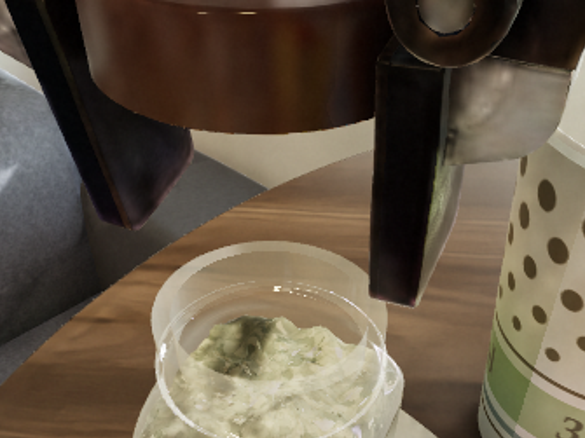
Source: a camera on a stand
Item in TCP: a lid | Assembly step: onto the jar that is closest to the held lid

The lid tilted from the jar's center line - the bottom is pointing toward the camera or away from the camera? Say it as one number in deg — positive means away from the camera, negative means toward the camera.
0

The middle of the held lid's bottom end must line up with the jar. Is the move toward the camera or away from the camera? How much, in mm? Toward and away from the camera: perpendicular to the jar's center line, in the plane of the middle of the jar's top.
Toward, 12 mm

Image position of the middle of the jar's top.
[269, 309]

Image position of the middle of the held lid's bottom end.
[263, 56]

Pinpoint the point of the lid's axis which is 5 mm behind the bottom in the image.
[261, 14]

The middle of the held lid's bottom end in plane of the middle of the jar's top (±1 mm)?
No

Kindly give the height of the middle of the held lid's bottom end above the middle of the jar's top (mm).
34 mm

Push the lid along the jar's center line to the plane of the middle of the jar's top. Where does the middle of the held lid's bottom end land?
[269, 265]

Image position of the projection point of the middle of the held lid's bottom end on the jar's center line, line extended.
[262, 95]
